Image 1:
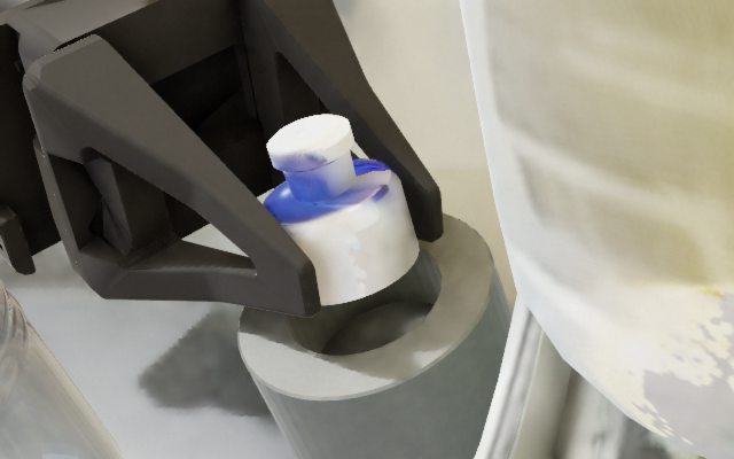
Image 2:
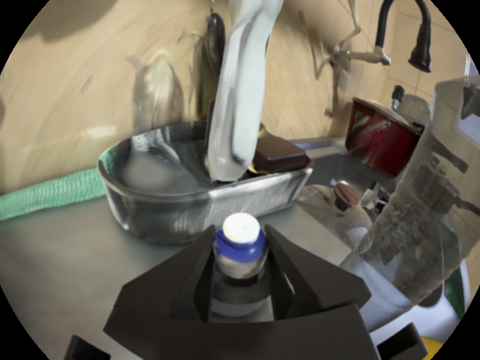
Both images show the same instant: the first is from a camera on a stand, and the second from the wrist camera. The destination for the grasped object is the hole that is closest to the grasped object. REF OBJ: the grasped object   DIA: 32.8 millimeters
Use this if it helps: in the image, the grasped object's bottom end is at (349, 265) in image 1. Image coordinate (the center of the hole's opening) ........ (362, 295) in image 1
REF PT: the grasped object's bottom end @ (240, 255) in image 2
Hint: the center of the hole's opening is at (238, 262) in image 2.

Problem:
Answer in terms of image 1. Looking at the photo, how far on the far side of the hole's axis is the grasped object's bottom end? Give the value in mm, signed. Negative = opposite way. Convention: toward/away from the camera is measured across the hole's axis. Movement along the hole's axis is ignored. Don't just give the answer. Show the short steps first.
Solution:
Image 1: leading end at (349, 265), hole at (362, 295)
Image 2: leading end at (240, 255), hole at (238, 262)
Let g be the gap along the axis, d the offset away from image 1's camera, and s the offset to the right in image 1
s ≈ 0.0 mm
In image 1 it looks 7.4 mm out along the axis: 0.77 g + 0.63 d = 7.4
In image 2 it looks 4.8 mm out along the axis: 0.53 g - 0.84 d + 0.12 s = 4.8
Solving: g = 9.4 mm, d = 0.2 mm
Answer: 0.2
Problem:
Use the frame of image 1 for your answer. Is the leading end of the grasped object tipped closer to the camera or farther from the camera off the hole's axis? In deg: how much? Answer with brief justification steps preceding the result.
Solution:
Leading end at (349, 265)
30 mm back along its center line: (309, 147)
If it were straight, that would be at (304, 162)
The difference has a component of 13.2 px farther from the camera
At about 2.52 px/mm, that's 13.2 / 2.52 = 5.2 mm
Its rear end leans asin(5.2 / 30) = 10° that way, so its leading end points closer to the camera
Answer: 10 deg closer
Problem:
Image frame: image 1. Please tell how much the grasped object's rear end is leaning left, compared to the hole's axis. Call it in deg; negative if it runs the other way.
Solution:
-5
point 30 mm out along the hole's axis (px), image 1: (319, 196)
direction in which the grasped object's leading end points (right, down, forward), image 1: [0.28, 0.85, 0.44]
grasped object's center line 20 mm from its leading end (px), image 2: (241, 240)
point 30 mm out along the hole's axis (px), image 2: (246, 235)
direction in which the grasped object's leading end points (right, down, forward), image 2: [-0.02, 0.76, 0.65]
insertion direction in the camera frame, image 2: [-0.17, 0.83, 0.53]
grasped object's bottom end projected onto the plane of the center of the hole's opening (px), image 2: (238, 262)
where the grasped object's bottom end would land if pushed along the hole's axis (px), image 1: (362, 295)
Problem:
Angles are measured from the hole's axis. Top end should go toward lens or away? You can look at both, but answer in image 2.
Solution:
away
